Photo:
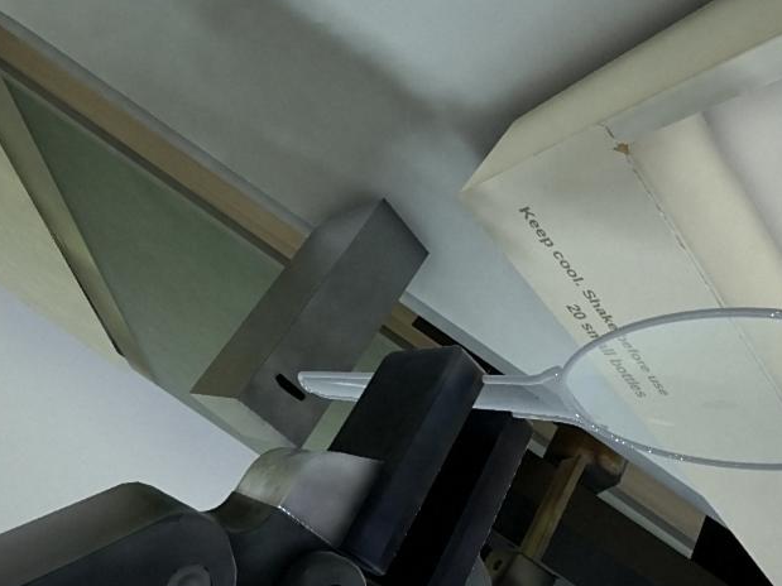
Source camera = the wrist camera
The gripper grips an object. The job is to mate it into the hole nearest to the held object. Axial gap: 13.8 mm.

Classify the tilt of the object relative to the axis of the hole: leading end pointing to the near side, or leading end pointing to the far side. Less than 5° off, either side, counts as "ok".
ok
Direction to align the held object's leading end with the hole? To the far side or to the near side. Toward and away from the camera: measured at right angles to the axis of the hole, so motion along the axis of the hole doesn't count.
Far side
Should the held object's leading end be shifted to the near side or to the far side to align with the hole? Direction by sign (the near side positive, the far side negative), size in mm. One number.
-2.6
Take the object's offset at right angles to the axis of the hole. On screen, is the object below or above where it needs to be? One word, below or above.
above
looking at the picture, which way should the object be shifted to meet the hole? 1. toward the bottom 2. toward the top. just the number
1
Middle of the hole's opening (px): (290, 388)
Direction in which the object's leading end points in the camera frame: [-0.56, 0.00, 0.83]
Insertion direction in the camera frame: [-0.55, -0.01, 0.83]
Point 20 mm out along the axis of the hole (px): (325, 390)
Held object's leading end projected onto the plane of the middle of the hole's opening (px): (282, 384)
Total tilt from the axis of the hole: 0.6°
